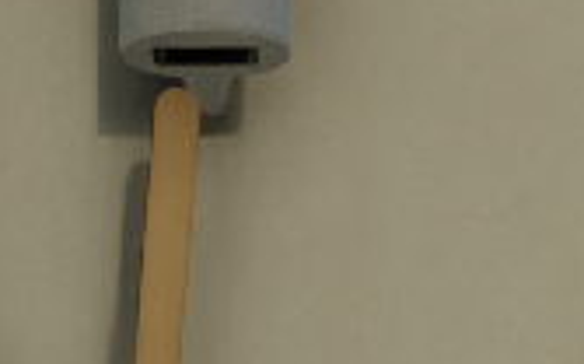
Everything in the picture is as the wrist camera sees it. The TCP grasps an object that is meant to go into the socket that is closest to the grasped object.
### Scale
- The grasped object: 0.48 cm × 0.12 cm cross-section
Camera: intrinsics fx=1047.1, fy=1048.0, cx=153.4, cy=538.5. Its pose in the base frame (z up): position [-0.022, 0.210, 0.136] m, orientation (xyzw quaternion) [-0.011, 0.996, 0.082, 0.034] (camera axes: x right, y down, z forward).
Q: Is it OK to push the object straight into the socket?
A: No. Tilt the object's back end 4° right and 4° away from the camera, pivoting on its leading end. Twist it 15° counterclockwise, as seen from its back end. Shift the object 2.7 mm right. Then push it straight in.

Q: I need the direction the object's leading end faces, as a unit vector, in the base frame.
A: [-0.06, -1.00, -0.08]

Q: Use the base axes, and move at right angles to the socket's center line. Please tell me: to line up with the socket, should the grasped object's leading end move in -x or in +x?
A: -x

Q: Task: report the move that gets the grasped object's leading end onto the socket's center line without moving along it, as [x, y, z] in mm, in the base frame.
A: [-2.7, 0.0, 0.5]

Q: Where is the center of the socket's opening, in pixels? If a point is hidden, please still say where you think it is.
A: (205, 56)

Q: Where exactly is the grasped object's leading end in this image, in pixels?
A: (178, 89)

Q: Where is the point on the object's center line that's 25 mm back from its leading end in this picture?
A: (158, 339)

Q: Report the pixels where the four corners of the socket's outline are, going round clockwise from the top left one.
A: (160, 49), (250, 48), (249, 63), (163, 63)

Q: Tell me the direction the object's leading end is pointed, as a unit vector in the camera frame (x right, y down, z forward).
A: [0.08, -0.99, -0.09]

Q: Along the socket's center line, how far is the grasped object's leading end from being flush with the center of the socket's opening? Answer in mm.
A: 3.0 mm

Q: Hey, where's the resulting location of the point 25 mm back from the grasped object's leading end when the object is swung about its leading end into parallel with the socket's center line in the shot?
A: (173, 341)

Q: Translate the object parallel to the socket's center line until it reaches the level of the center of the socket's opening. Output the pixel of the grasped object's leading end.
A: (179, 57)
